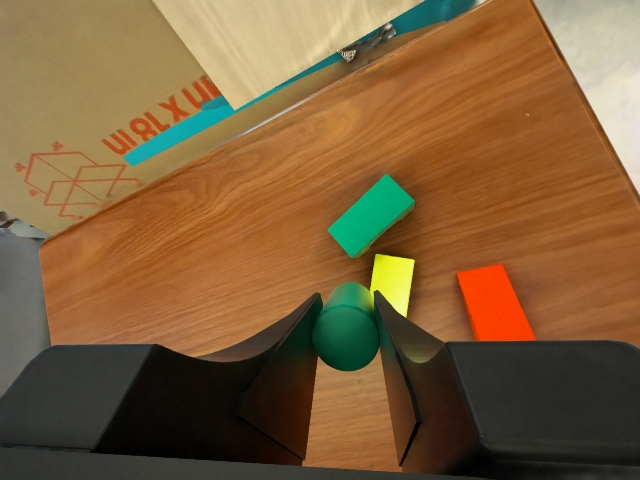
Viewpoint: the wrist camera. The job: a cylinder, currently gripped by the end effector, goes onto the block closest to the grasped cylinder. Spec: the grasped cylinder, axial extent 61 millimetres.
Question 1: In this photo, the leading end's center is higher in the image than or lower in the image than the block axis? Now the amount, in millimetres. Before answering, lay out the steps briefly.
Leading end at (351, 304), block at (388, 296)
Gap along the axis ≈ 30.4 mm
Pushed straight on, it lands at (359, 297)
Its miss has a component of 2.4 px toward the bottom of the picture
Scale that way ≈ 1.34 px/mm
Offset = 2.4 / 1.34 = 1.8 mm
So: Lower, 1.8 mm
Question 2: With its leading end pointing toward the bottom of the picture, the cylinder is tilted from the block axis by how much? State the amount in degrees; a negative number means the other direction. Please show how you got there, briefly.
Leading end at (351, 304)
50 mm back along its center line: (347, 332)
If it were straight, that would be at (329, 321)
The difference has a component of 9.8 px toward the bottom of the picture
At about 2.13 px/mm, that's 9.8 / 2.13 = 4.6 mm
Its tail end leans asin(4.6 / 50) = 5° that way, so its leading end points toward the top of the picture
So: -5
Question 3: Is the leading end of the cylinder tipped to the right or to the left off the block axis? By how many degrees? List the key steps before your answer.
Leading end at (351, 304)
50 mm back along its center line: (347, 332)
If it were straight, that would be at (329, 321)
The difference has a component of 17.1 px to the right
At about 2.03 px/mm, that's 17.1 / 2.03 = 8.4 mm
Its tail end leans asin(8.4 / 50) = 10° that way, so its leading end points to the left
So: Left, 10 degrees
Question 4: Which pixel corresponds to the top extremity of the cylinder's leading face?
(350, 281)
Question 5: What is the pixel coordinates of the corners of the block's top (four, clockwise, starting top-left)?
(375, 253), (415, 259), (402, 342), (363, 332)
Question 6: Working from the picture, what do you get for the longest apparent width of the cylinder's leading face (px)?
46 px
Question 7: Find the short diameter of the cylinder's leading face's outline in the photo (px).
44 px
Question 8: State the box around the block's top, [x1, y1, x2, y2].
[363, 253, 415, 342]
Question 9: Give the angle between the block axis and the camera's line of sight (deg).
9 degrees
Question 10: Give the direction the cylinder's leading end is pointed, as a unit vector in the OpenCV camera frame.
[0.15, -0.03, 0.99]
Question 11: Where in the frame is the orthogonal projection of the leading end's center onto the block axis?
(385, 303)
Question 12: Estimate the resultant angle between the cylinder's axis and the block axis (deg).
11 degrees
